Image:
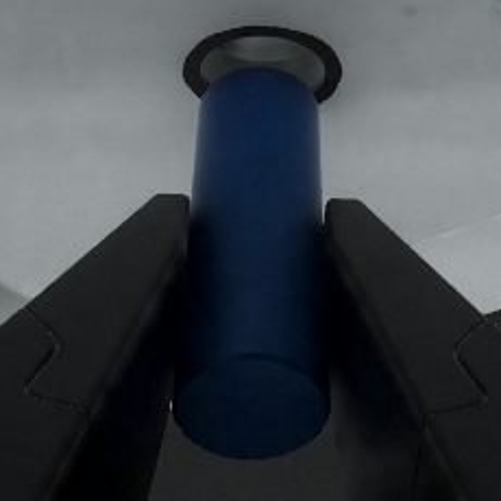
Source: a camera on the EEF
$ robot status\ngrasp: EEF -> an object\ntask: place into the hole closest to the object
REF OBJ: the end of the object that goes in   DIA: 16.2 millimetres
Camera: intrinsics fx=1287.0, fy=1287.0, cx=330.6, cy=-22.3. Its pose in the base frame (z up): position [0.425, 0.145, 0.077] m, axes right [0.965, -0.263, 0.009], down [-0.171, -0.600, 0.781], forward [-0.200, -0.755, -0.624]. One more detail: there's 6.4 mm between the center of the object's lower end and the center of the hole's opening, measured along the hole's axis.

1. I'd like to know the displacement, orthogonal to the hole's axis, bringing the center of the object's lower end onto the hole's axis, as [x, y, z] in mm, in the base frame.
[0.4, 0.0, 0.0]
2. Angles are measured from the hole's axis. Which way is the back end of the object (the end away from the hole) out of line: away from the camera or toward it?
Toward it
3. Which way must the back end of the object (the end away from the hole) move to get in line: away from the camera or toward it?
Away from the camera
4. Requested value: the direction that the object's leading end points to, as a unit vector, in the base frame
[-0.11, -0.32, -0.94]
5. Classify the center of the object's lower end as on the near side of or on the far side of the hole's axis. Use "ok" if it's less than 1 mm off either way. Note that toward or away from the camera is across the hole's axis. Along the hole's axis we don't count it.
ok
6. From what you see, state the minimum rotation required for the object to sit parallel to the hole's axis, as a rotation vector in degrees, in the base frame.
[19, -7, 0]
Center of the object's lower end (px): (259, 112)
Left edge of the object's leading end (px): (198, 111)
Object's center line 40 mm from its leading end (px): (254, 340)
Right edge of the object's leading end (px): (319, 114)
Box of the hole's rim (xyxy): [199, 36, 325, 106]
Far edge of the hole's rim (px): (261, 107)
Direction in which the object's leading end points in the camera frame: [-0.03, -0.53, 0.85]
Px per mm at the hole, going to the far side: 4.1
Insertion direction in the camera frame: [-0.01, -0.78, 0.62]
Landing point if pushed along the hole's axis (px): (260, 73)
